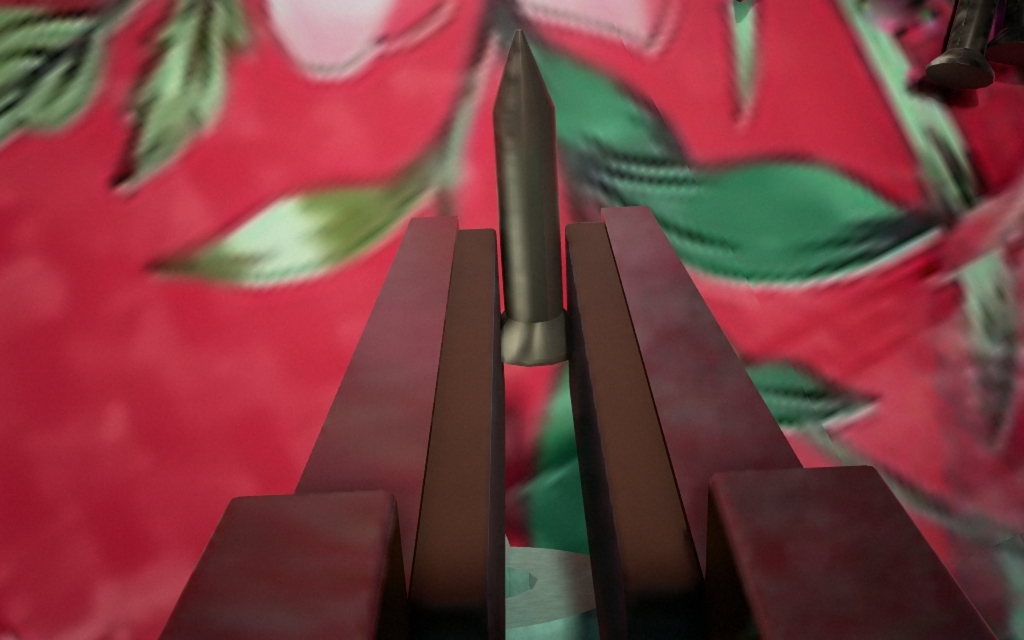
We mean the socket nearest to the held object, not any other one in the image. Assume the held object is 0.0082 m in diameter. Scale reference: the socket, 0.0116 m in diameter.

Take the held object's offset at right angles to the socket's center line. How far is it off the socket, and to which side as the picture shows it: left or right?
6.5 mm to the right

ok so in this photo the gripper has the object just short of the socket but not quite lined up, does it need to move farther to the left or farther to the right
farther to the left

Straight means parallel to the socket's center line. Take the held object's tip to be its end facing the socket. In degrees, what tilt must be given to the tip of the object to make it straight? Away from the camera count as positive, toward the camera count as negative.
-25°

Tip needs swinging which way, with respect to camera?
Toward the camera.
